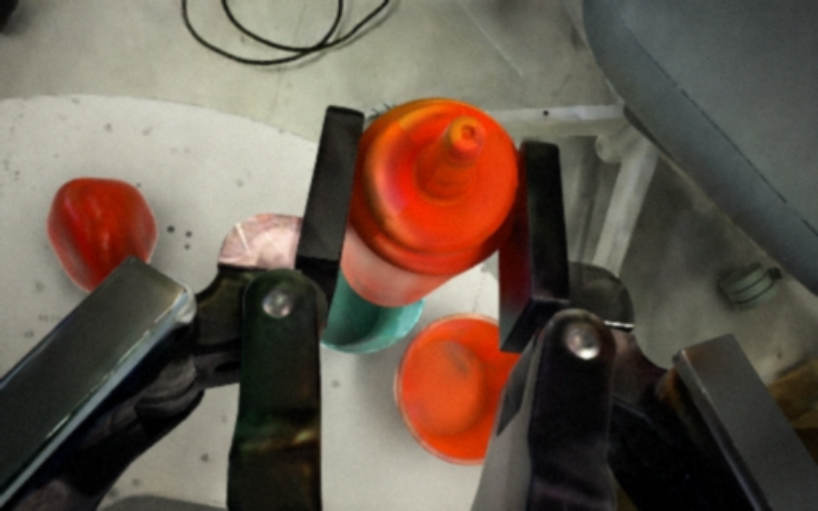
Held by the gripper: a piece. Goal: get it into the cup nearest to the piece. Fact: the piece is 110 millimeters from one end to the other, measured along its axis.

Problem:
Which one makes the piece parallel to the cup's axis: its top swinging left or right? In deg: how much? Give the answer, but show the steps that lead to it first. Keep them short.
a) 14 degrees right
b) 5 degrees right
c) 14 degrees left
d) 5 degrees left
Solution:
Leading end at (393, 253)
50 mm back along its center line: (415, 237)
If it were straight, that would be at (431, 212)
The difference has a component of 15.9 px left
At about 4.01 px/mm, that's 15.9 / 4.01 = 4.0 mm
Its top leans asin(4.0 / 50) = 5° that way, so its leading end points right
Answer: b

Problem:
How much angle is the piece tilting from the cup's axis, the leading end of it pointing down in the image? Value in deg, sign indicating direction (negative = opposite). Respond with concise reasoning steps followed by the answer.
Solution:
Leading end at (393, 253)
50 mm back along its center line: (415, 237)
If it were straight, that would be at (431, 212)
The difference has a component of 24.4 px down in the image
At about 3.99 px/mm, that's 24.4 / 3.99 = 6.1 mm
Its top leans asin(6.1 / 50) = 7° that way, so its leading end points up in the image
Answer: -7

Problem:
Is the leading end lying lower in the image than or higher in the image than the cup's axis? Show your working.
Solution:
Leading end at (393, 253), cup at (358, 284)
Gap along the axis ≈ 22.9 mm
Pushed straight in, it lands at (380, 266)
Its miss has a component of 19.3 px up in the image
Scale that way ≈ 2.81 px/mm
Offset = 19.3 / 2.81 = 6.9 mm
Answer: Higher

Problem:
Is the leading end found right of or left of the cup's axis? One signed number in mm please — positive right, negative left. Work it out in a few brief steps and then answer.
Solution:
Leading end at (393, 253), cup at (358, 284)
Gap along the axis ≈ 22.9 mm
Pushed straight in, it lands at (380, 266)
Its miss has a component of 22.1 px right
Scale that way ≈ 2.83 px/mm
Offset = 22.1 / 2.83 = 7.8 mm
Answer: +7.8
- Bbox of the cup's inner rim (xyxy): [291, 221, 422, 350]
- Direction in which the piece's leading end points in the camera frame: [-0.13, 0.08, 0.99]
